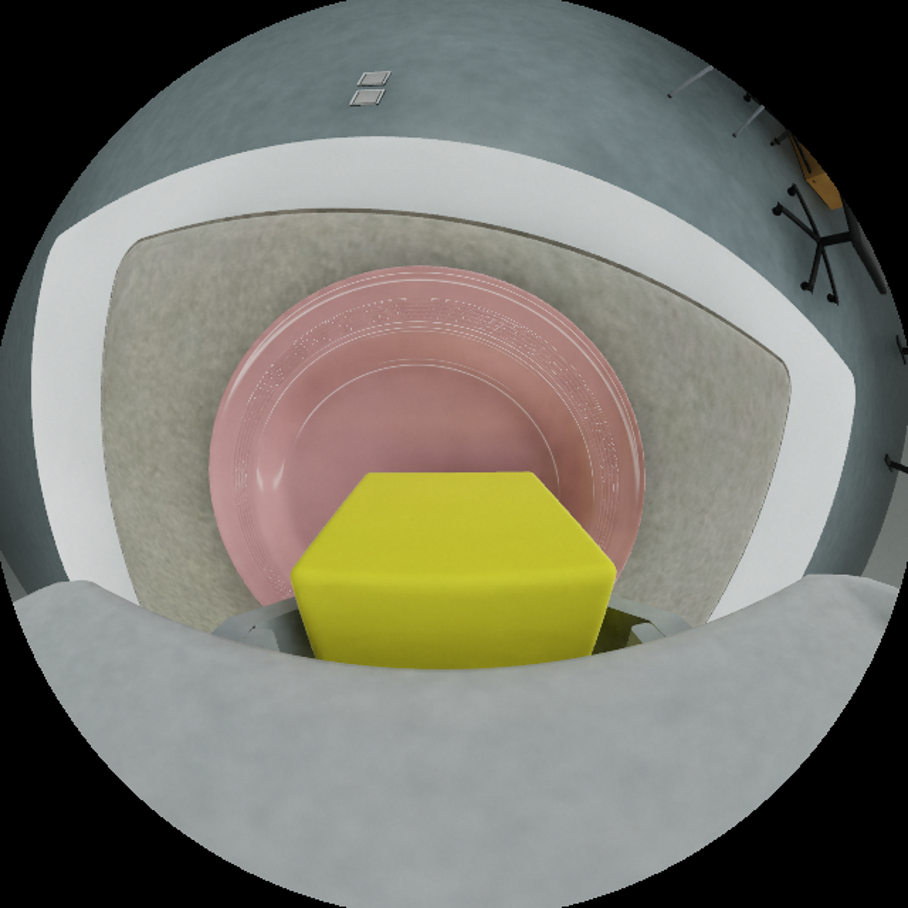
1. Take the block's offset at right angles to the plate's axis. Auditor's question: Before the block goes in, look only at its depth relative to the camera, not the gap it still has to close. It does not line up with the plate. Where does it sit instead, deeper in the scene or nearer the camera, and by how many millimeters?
Deeper in the scene, 2.1 mm
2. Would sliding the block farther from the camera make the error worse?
Yes
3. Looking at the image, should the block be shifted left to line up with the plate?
Yes
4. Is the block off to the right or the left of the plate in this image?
The right
